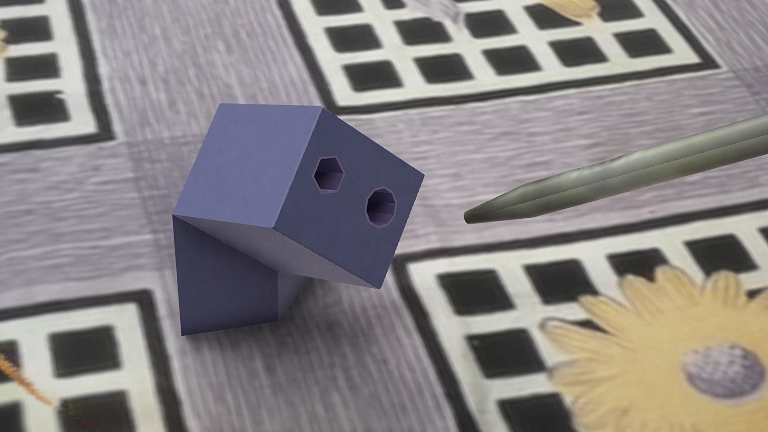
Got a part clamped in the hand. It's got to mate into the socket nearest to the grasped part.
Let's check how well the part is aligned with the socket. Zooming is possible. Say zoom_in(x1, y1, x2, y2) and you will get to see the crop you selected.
zoom_in(230, 30, 590, 390)
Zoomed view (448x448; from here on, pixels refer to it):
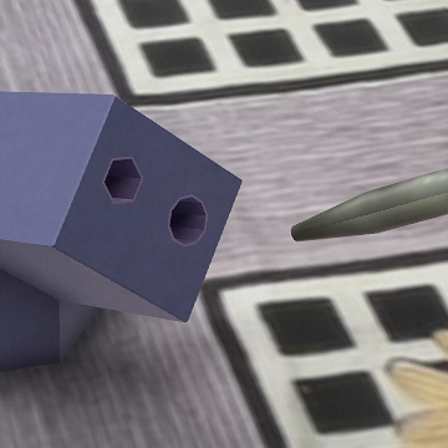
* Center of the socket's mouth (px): (187, 220)
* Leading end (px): (296, 233)
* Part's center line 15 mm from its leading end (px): (376, 211)
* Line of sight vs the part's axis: 51.1°
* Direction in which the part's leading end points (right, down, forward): [-0.71, 0.21, 0.67]
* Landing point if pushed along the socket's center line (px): (176, 220)
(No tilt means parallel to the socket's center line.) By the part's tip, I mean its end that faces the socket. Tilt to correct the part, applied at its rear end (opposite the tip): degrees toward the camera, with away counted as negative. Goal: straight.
4.5°
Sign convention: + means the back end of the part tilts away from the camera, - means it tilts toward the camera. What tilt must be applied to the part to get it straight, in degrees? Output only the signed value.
-4.5
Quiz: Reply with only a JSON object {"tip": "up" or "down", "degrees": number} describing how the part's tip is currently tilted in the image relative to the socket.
{"tip": "down", "degrees": 16.8}
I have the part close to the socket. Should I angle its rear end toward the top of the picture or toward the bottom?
Bottom
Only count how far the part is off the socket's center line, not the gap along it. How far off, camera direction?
2.5 mm too close to the camera.
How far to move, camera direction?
2.5 mm away from the camera.
